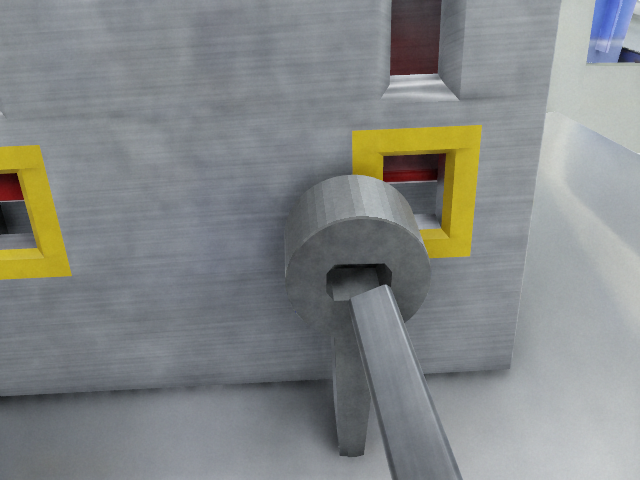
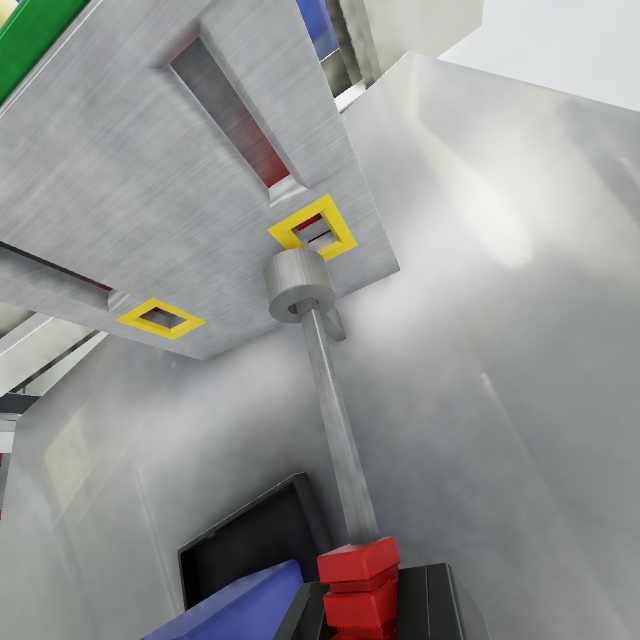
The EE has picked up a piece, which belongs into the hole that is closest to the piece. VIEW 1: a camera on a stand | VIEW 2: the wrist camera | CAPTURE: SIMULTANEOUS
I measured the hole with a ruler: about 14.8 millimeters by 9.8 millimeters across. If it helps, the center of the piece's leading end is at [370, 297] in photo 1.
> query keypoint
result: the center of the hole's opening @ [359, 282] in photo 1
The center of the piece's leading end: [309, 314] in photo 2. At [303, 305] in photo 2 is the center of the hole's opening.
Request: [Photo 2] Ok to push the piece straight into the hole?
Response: Not yet. Swing the piece's back end 6° to the far side, pivoting on its leading end. Turn it 22° clockwise, as seen from its back end. Move the piece 2 mm left. Then slide it straight in.
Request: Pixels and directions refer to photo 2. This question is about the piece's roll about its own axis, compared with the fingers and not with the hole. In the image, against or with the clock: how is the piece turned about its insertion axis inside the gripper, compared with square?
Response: against the clock
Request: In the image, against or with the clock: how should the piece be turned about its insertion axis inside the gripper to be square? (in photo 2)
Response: with the clock
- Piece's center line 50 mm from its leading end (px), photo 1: [420, 457]
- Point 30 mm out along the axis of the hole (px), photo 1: [375, 370]
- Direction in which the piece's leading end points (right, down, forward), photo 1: [-0.09, -0.42, 0.90]
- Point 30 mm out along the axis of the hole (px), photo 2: [316, 363]
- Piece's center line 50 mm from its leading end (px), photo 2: [335, 420]
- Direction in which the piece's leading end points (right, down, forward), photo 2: [-0.22, -0.80, 0.56]
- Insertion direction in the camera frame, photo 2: [-0.22, -0.85, 0.48]
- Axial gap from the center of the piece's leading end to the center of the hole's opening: 5 mm
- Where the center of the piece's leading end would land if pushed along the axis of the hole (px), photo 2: [307, 304]
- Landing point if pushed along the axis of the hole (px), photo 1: [367, 283]
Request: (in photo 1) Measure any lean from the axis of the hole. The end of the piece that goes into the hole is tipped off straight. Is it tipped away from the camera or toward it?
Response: away
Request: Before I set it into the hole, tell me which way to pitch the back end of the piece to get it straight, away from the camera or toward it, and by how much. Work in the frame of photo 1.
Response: Away from the camera by 5°
